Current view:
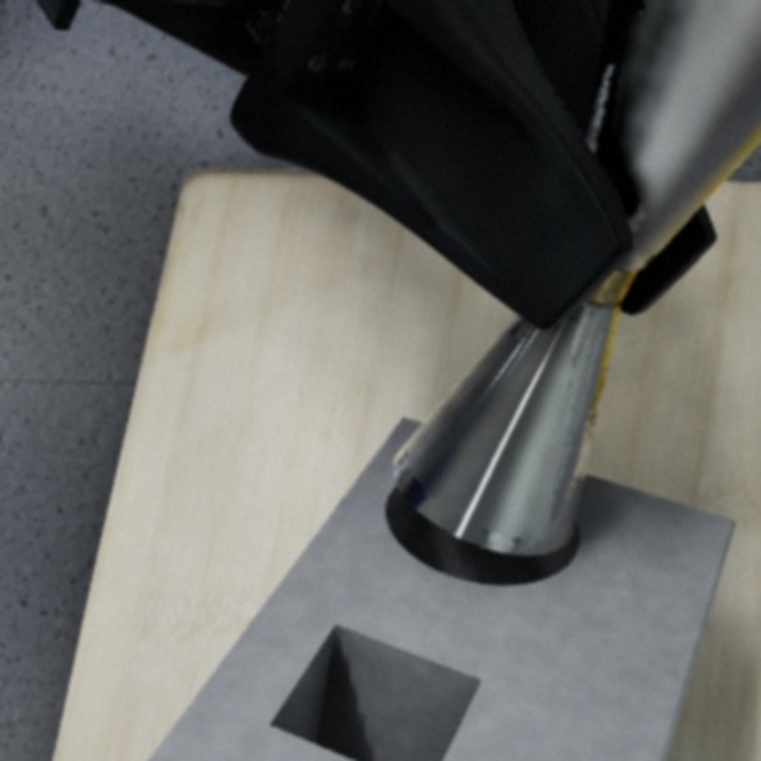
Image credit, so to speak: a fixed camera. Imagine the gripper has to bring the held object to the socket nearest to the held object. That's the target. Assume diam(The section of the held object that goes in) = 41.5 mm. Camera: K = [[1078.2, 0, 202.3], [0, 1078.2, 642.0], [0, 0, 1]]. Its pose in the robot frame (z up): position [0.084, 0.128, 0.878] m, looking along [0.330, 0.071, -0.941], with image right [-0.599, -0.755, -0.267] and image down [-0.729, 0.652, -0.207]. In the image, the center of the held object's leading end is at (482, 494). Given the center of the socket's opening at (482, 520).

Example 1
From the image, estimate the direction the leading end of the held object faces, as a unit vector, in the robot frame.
[-0.16, 0.69, -0.71]
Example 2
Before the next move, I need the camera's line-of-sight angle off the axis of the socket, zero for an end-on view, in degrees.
53°
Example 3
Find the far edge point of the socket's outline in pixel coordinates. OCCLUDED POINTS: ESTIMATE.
(496, 467)
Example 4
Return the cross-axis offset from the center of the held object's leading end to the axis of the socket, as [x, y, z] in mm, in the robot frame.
[-1.8, 0.2, 0.7]
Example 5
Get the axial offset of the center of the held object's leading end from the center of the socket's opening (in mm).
6 mm
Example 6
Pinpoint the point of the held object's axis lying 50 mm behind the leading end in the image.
(591, 279)
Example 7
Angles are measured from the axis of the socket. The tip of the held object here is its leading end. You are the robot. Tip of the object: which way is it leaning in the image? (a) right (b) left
b
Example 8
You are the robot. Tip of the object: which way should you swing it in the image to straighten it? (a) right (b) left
a
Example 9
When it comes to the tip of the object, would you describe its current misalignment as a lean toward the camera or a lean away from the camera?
Toward
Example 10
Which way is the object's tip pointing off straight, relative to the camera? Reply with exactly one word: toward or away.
toward
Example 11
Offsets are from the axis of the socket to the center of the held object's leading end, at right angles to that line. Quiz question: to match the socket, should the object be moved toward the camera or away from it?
Toward it
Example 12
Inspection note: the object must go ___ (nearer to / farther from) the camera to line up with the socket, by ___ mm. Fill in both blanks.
Nearer to, 1 mm
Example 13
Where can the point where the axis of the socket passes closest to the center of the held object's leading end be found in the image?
(487, 499)
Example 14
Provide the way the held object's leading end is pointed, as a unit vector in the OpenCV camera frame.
[-0.23, 0.71, 0.66]
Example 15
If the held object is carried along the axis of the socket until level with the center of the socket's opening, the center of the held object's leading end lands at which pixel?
(477, 515)
